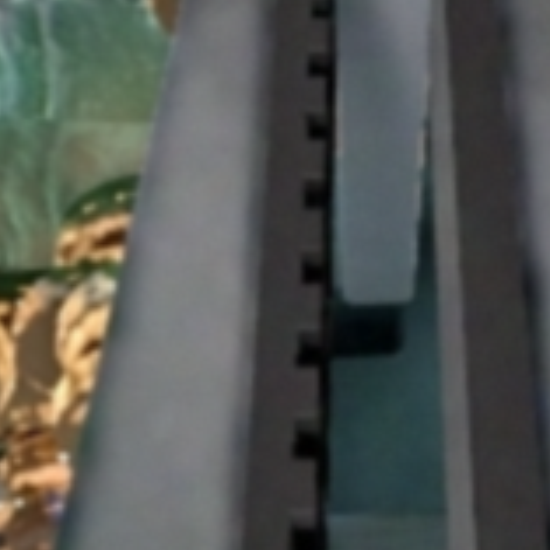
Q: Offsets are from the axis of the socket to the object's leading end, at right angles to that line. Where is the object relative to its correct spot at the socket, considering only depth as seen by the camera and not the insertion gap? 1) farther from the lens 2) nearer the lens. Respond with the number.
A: 1
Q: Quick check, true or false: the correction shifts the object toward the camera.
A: True
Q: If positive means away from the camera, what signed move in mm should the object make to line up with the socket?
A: -2.0 mm
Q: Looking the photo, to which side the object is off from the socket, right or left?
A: Right
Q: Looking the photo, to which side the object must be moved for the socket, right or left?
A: Left
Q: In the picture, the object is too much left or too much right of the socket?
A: Too much right
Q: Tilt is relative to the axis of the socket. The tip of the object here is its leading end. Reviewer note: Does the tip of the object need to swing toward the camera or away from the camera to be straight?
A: The tip needs to swing 2° away from the camera.
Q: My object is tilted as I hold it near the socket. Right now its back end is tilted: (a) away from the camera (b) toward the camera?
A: a
